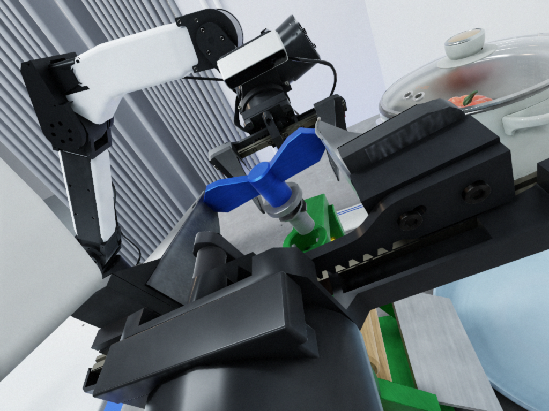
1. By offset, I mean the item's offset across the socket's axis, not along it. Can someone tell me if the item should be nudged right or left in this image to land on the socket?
It should be nudged left.

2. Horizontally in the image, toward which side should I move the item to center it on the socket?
The left.

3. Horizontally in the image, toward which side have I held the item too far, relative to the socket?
The right.

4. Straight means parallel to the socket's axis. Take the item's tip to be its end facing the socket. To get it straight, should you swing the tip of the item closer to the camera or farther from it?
closer

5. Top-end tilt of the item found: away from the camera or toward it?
The top end is tilted 5° toward the camera.

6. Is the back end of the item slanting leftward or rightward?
It slants leftward.

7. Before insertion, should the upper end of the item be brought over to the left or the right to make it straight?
right

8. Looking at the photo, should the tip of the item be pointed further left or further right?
It should be pointed further left.
